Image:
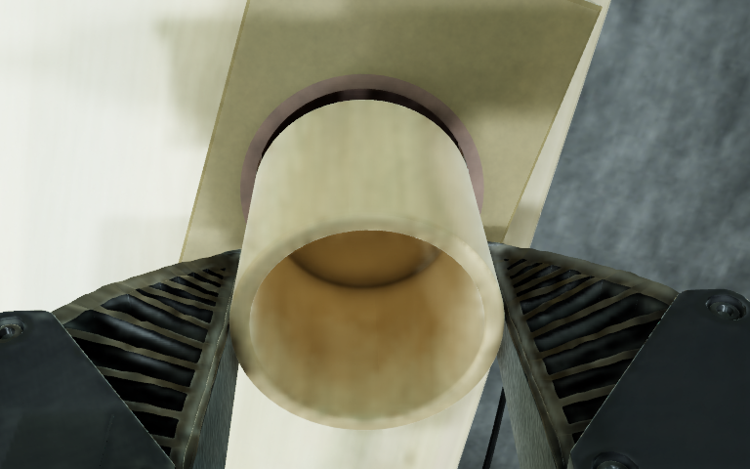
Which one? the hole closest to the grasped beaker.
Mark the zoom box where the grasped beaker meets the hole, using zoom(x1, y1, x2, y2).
zoom(120, 0, 560, 440)
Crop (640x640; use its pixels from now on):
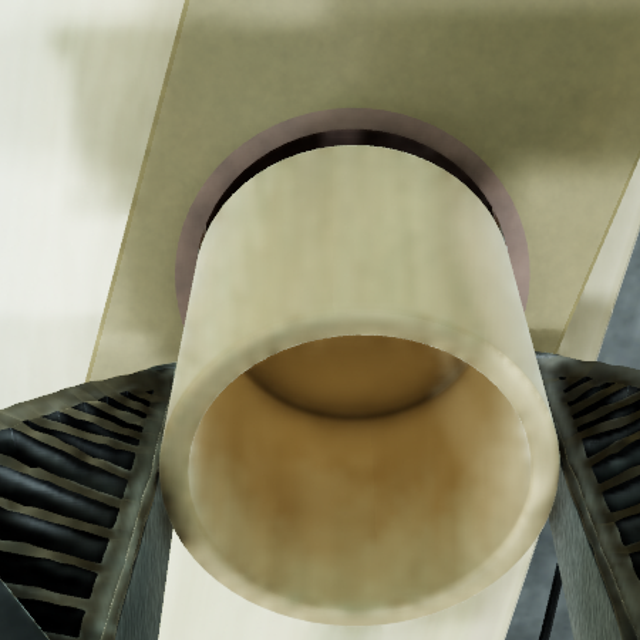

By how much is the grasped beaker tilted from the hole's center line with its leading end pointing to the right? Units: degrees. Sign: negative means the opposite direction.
1

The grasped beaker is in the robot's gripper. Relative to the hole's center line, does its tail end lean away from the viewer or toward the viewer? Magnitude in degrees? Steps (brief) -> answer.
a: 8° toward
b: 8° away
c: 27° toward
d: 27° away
If it were straight, the grasped beaker would be seen about 21° from end-on
It's seen about 29° from end-on
Its tail end leans 29 - 21 = 8° away from the viewer, so its leading end points toward the viewer
Final answer: b

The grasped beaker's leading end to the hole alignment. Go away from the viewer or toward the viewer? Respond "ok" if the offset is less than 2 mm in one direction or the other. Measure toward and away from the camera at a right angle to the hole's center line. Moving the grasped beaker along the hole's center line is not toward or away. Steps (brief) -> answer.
Leading end at (353, 290), hole at (353, 283)
Gap along the axis ≈ 5.1 mm
Pushed straight in, it lands at (353, 280)
Its miss has a component of 3.3 px toward the viewer
Scale that way ≈ 4.97 px/mm
Offset = 3.3 / 4.97 = 0.7 mm
Final answer: ok

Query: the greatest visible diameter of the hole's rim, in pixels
314

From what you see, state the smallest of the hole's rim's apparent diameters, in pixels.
292

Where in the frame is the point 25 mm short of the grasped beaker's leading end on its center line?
(356, 364)

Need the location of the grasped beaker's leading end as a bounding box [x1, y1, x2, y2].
[195, 143, 510, 418]

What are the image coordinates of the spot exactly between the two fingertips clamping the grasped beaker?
(355, 352)

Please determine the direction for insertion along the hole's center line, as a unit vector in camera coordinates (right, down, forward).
[-0.03, -0.40, 0.91]

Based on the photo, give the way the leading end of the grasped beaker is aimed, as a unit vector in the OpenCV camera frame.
[-0.03, -0.53, 0.85]

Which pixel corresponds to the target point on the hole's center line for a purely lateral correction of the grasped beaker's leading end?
(353, 293)
